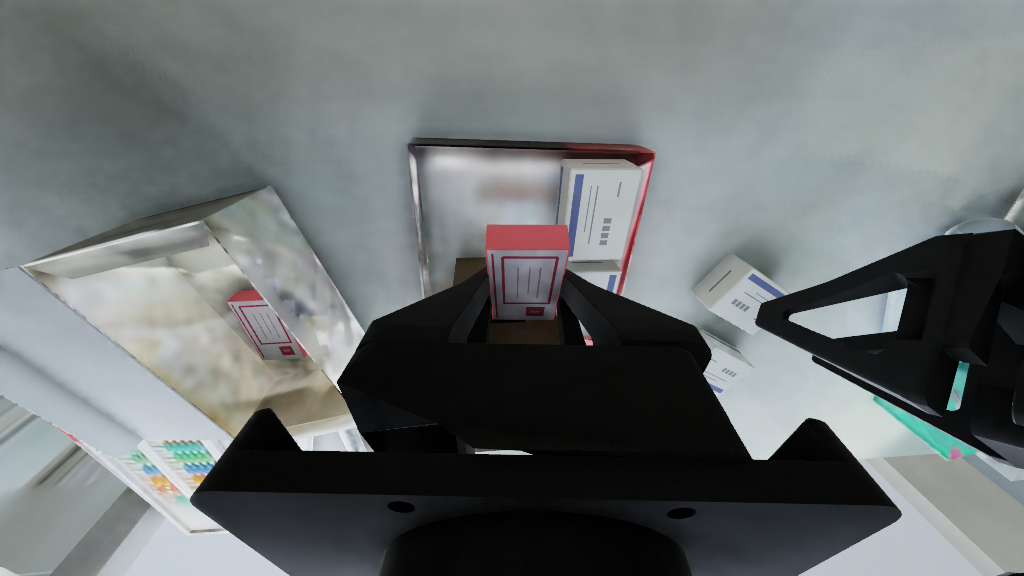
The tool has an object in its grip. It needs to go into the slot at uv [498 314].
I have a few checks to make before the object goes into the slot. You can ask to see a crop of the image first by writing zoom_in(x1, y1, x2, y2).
zoom_in(400, 180, 600, 380)
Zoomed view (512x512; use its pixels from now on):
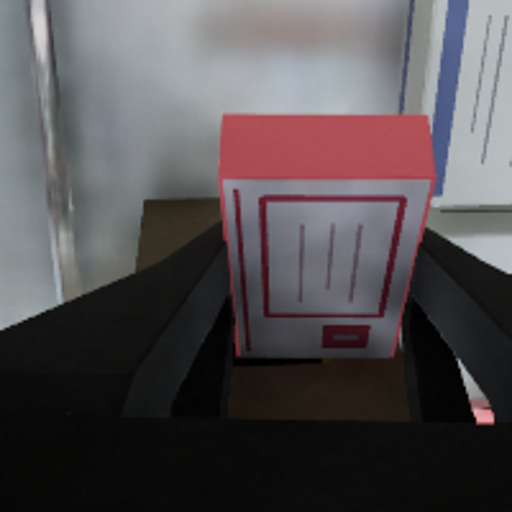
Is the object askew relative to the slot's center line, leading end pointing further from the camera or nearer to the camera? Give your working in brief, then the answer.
If it were straight, the object would be seen about 53° from end-on
It's seen about 30° from end-on
Its tail end leans 53 - 30 = 23° nearer to the camera, so its leading end points further from the camera
Answer: Further
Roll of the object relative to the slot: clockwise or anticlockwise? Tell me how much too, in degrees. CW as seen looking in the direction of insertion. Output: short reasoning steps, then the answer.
Across its leading end, its midline runs from (237, 330) to (391, 330)
Matched to the slot, that would run from (237, 335) to (390, 324)
So it's rolled about 5° clockwise
Answer: Clockwise, 5°
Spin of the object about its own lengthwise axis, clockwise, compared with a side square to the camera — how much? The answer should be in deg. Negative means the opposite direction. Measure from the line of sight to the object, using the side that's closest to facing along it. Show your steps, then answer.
Across its leading end, its midline runs from (237, 330) to (391, 330)
Square to the camera, that would run from (238, 325) to (391, 335)
So it's rolled about 4° anticlockwise
Answer: -4
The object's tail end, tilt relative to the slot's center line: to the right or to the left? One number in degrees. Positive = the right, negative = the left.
-1
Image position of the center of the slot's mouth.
(250, 345)
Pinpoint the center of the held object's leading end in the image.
(314, 330)
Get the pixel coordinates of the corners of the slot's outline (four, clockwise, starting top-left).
(173, 328), (323, 323), (332, 363), (171, 369)
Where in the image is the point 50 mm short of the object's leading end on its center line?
(325, 158)
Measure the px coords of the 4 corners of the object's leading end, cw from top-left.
(238, 303), (389, 304), (393, 358), (236, 357)
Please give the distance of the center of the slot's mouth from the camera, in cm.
16.2 cm
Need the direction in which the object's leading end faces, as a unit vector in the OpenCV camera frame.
[0.00, 0.55, 0.84]
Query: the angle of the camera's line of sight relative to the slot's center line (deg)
52°
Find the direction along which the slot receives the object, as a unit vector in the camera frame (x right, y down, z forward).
[-0.02, 0.84, 0.54]
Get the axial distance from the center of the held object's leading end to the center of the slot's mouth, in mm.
4.4 mm
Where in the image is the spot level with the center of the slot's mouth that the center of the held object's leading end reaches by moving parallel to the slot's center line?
(313, 348)
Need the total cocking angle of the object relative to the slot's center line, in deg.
24°
